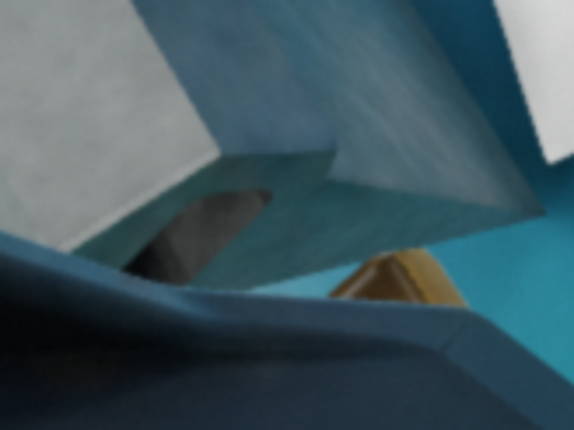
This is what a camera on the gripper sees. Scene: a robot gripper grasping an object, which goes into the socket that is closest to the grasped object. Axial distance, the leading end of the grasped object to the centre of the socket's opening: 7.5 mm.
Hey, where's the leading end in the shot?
(354, 283)
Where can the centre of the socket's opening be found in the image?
(184, 248)
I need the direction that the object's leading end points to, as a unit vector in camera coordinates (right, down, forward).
[-0.55, -0.78, 0.30]
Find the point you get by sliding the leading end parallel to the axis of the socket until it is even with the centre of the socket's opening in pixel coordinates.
(299, 192)
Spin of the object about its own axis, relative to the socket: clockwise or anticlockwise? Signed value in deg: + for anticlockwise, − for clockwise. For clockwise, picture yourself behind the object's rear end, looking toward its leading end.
-6
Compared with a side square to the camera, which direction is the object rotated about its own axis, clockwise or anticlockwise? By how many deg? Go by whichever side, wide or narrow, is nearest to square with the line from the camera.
26° anticlockwise
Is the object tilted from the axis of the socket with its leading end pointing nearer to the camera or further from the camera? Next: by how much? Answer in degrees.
4° nearer
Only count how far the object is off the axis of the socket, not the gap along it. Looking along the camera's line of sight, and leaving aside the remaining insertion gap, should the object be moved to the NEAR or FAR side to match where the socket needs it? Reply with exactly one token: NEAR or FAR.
NEAR
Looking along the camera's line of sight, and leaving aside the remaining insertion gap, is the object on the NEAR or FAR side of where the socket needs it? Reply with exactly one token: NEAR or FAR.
FAR
